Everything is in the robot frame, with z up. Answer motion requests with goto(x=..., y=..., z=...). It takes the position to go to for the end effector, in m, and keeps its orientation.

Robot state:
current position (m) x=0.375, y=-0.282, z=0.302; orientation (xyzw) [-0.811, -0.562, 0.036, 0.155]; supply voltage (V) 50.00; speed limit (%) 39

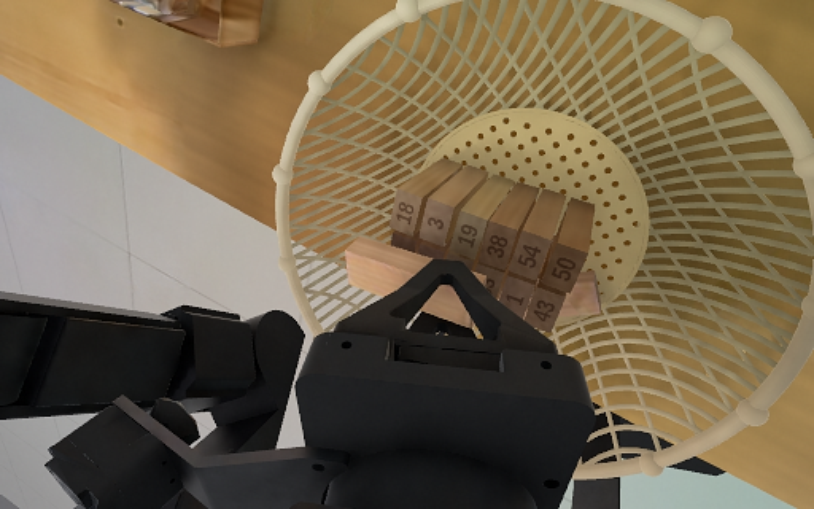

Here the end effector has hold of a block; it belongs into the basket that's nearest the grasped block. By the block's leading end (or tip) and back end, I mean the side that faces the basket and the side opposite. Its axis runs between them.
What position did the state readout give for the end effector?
x=0.375, y=-0.282, z=0.302
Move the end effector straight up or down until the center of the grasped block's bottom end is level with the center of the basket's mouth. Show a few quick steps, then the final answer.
Now at x=0.375, y=-0.282, z=0.302
Move by x=0.000, y=0.000, z=-0.006
x: 0.375 + 0.000 = 0.375
y: -0.282 + 0.000 = -0.282
z: 0.302 - 0.006 = 0.296
Answer: goto(x=0.375, y=-0.282, z=0.296)
